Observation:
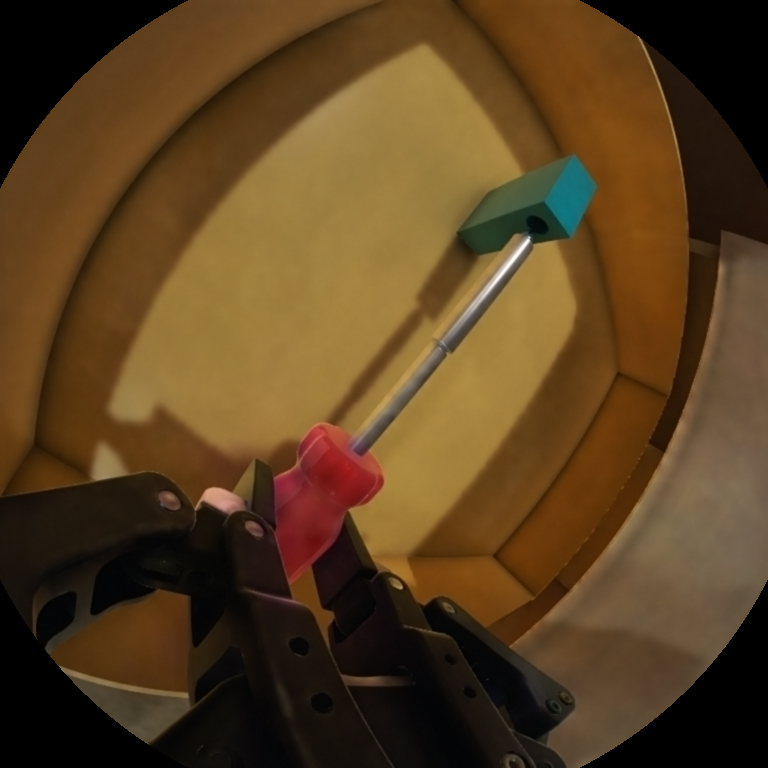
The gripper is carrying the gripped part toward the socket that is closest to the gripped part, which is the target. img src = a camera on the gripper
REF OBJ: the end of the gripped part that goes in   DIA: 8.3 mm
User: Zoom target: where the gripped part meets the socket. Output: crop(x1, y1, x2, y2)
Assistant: crop(500, 190, 600, 290)
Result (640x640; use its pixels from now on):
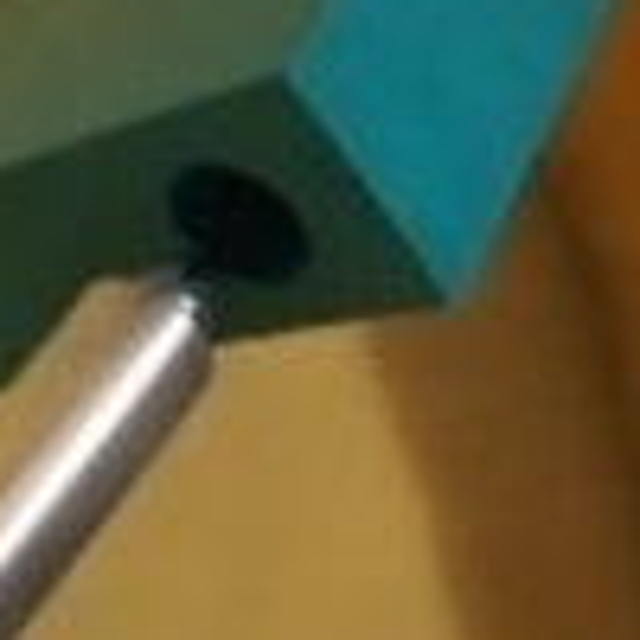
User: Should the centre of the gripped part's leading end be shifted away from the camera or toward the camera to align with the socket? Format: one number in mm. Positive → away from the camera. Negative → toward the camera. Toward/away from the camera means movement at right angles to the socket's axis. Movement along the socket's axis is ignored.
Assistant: -0.2
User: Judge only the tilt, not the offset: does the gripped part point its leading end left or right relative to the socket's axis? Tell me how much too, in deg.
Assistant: right, 4 deg
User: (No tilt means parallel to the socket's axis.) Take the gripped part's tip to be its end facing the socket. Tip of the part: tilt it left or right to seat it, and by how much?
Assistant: Left by 4°
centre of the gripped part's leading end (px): (208, 260)
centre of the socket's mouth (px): (238, 225)
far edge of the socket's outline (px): (212, 265)
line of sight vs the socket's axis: 50 deg
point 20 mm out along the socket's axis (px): (87, 461)
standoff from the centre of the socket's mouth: 3.4 mm
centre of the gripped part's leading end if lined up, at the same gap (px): (214, 262)
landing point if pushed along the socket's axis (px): (232, 223)
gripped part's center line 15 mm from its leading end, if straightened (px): (94, 438)
